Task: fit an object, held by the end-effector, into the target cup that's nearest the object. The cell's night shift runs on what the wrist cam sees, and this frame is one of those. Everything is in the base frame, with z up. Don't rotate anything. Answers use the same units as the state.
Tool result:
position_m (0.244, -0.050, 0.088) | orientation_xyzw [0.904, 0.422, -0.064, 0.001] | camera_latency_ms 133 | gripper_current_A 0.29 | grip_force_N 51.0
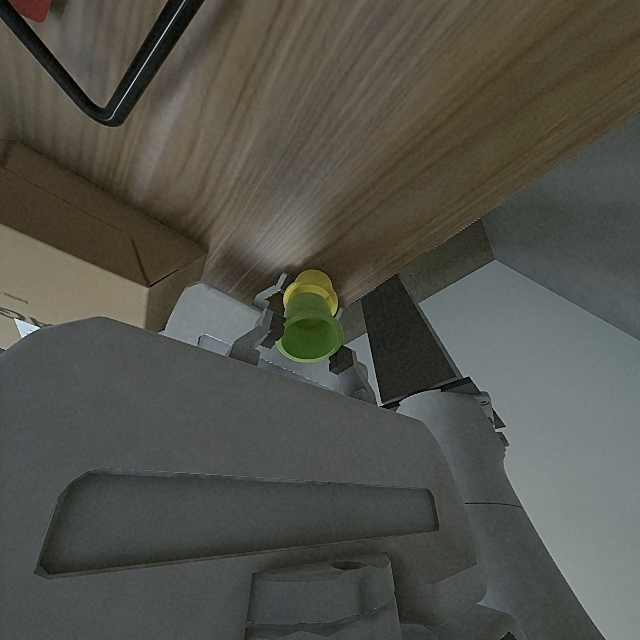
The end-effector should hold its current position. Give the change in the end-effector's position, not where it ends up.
(0.000, 0.000, 0.000)
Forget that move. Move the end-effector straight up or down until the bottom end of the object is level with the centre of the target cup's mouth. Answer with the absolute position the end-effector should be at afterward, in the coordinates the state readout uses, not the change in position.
(0.244, -0.050, 0.067)
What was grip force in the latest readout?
51.0 N
